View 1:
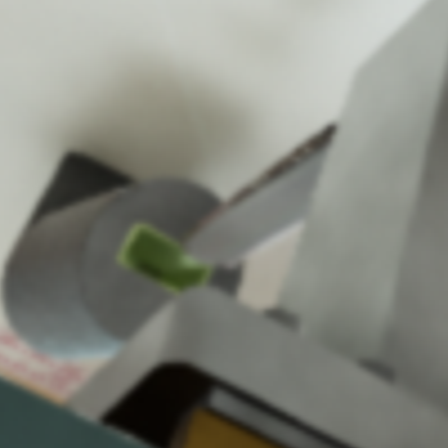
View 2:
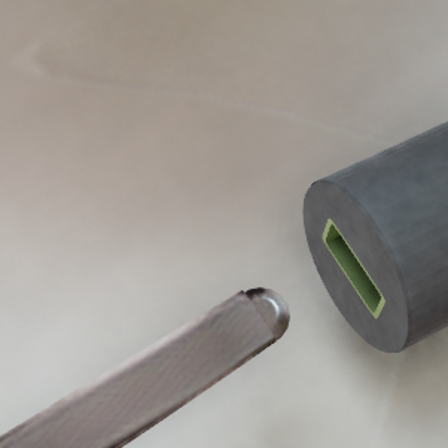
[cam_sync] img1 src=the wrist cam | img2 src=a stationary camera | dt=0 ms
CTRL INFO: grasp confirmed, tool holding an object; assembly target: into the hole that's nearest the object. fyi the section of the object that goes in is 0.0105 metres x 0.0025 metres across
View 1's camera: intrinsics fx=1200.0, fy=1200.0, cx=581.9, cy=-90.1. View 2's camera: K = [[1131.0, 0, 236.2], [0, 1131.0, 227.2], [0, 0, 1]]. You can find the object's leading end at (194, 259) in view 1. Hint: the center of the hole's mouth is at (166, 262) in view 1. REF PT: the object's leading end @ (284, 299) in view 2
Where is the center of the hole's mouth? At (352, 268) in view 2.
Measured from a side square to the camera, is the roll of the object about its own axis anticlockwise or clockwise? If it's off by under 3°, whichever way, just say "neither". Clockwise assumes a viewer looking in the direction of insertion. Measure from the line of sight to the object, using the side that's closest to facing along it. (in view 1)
anticlockwise
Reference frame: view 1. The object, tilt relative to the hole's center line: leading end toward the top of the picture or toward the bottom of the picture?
down
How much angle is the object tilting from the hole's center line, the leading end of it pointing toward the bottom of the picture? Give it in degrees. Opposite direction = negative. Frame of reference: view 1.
+12
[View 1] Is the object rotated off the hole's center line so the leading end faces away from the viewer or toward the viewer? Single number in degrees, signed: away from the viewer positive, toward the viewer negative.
-5
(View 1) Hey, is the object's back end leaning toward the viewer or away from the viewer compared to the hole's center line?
away
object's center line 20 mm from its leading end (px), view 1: (251, 220)
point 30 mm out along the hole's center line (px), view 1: (239, 246)
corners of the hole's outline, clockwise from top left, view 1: (140, 225), (209, 263), (191, 298), (120, 260)
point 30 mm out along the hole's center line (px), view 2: (186, 350)
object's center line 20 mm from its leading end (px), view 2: (175, 371)
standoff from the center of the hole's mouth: 12.7 mm
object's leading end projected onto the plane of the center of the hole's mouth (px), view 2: (352, 266)
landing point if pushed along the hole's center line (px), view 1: (165, 265)
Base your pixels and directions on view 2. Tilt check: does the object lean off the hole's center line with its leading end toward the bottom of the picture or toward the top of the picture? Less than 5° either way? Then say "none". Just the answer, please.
up
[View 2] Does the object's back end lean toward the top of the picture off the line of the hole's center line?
no
